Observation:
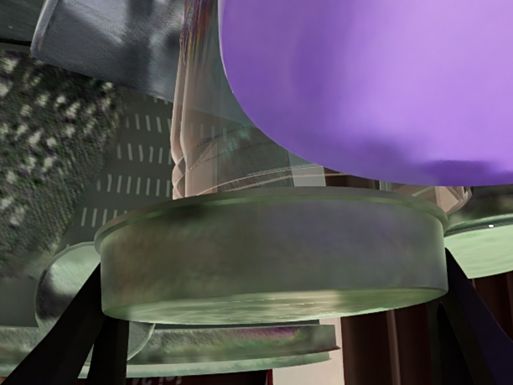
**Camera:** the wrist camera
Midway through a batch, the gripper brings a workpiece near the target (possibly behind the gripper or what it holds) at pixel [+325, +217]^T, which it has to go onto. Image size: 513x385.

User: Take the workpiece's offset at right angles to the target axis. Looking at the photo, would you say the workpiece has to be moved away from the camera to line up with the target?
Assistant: Yes
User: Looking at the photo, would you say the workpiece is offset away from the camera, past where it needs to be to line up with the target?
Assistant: No
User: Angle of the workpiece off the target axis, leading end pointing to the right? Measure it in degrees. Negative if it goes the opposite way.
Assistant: -1.5
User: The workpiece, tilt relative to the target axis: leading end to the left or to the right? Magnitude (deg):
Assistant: Left, 1.5 deg
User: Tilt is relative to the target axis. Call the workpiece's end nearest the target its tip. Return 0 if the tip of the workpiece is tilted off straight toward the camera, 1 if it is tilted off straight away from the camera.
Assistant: 1
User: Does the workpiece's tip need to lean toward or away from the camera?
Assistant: It needs to lean toward the camera.
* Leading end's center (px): [271, 245]
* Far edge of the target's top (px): [321, 244]
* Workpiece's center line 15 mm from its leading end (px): [275, 298]
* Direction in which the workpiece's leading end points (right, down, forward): [-0.06, -0.95, 0.31]
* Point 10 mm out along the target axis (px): [328, 249]
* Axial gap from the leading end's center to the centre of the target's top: 9 mm
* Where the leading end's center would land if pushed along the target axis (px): [270, 213]
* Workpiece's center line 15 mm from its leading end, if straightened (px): [273, 298]
